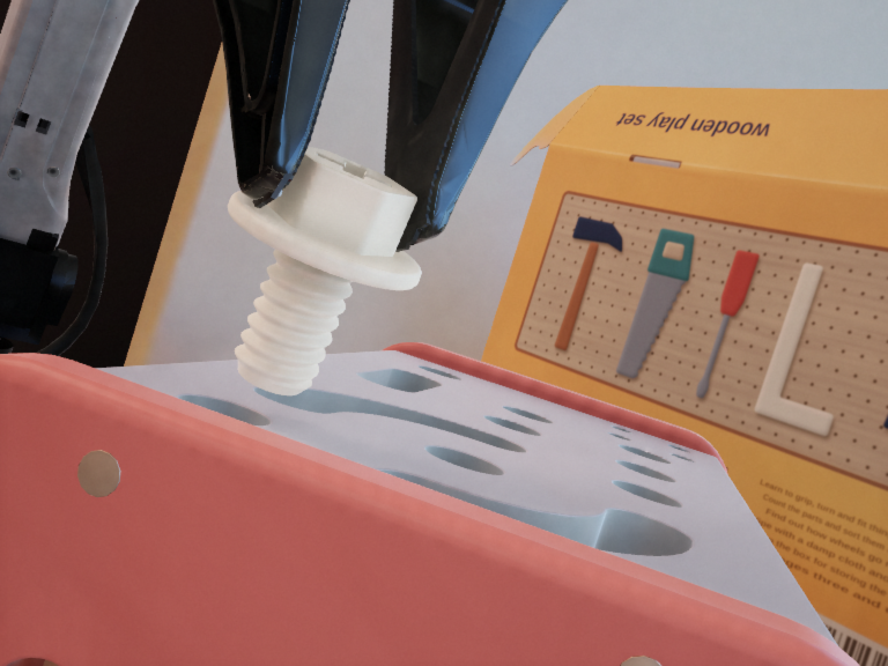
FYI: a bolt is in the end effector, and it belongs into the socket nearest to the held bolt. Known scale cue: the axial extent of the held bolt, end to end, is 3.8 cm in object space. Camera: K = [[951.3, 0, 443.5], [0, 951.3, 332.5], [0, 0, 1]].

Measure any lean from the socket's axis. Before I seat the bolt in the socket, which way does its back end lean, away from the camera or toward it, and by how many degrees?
Toward the camera, by 11.3 degrees.
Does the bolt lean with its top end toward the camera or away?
toward
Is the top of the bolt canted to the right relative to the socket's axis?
yes
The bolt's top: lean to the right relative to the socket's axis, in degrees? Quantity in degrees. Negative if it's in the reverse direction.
4.3
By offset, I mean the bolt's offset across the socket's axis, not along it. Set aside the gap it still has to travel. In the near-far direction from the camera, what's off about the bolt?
It's too far from the camera.
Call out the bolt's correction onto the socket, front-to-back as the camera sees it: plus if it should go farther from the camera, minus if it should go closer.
-4 mm
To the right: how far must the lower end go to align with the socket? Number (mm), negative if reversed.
-6
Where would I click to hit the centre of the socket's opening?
[224, 409]
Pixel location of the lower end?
[271, 379]
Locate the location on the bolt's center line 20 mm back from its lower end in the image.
[314, 273]
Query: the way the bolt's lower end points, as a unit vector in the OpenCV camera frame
[-0.40, 0.89, 0.24]
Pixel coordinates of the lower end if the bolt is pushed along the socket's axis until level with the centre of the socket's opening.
[260, 415]
